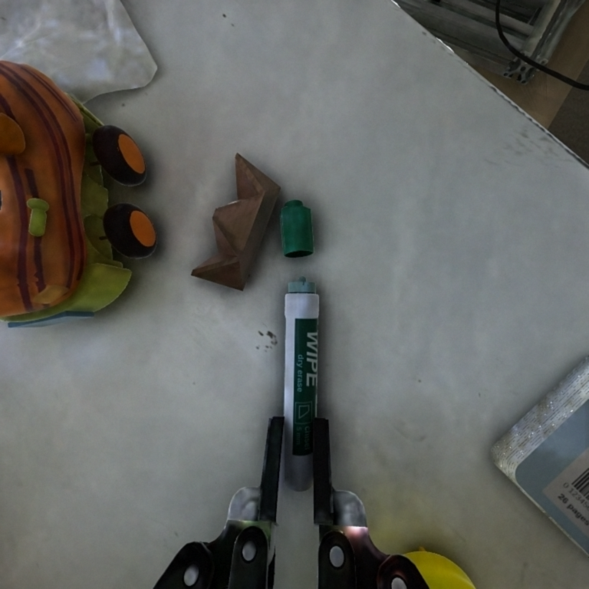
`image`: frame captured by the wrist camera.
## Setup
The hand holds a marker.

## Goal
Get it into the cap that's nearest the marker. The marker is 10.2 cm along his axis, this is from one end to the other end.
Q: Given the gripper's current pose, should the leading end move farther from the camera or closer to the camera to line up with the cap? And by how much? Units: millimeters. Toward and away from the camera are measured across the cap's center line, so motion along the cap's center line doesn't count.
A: Can't tell exactly from this view: probably between 3.0 mm closer and 8.0 mm farther. A closer look or another angle would help.

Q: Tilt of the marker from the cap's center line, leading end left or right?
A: Right
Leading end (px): (302, 275)
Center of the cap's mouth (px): (298, 254)
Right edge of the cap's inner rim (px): (312, 252)
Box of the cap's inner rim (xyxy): [284, 250, 312, 257]
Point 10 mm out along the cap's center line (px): (300, 272)
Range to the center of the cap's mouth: 12.5 cm

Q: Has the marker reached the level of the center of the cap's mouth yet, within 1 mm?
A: No
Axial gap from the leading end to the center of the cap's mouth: 11.9 mm
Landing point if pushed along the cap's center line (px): (300, 253)
